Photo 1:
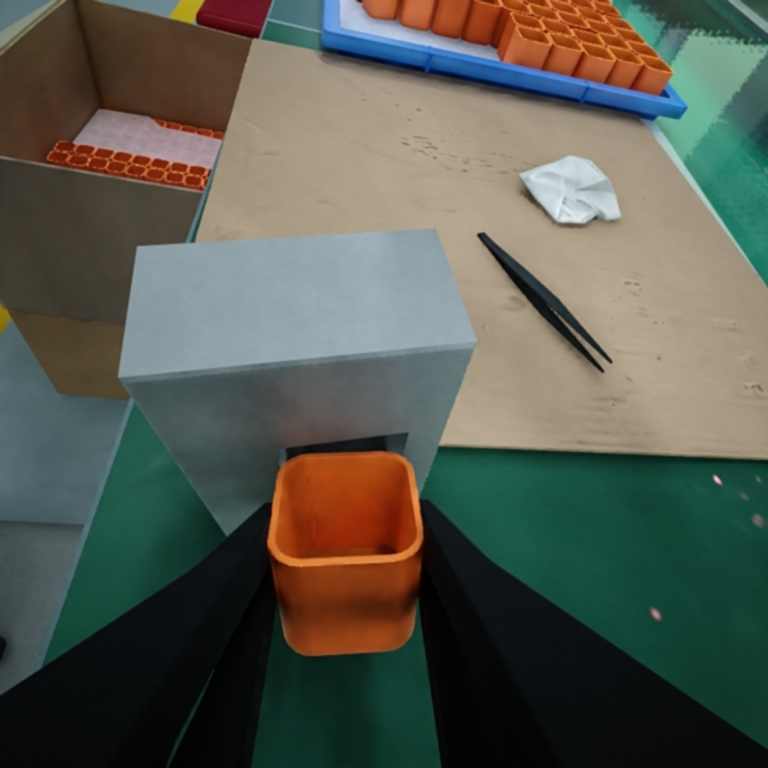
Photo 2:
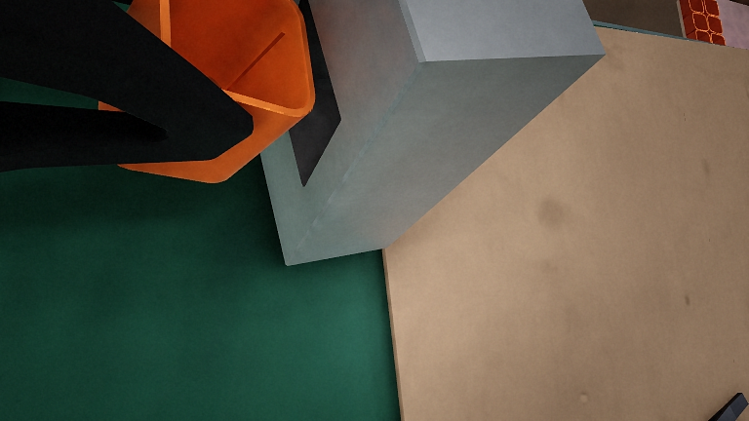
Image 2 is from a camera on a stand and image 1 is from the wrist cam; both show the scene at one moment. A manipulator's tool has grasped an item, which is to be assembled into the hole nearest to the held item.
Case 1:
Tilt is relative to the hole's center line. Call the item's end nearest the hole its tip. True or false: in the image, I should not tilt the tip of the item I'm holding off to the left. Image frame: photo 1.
False
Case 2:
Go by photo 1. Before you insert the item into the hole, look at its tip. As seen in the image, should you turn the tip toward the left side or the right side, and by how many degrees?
The left side, 6 degrees
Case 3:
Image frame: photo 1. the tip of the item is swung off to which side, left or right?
right
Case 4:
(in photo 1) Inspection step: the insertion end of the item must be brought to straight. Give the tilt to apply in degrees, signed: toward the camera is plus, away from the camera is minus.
24°
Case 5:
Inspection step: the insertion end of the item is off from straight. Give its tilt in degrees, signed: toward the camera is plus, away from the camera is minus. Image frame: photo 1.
-24°
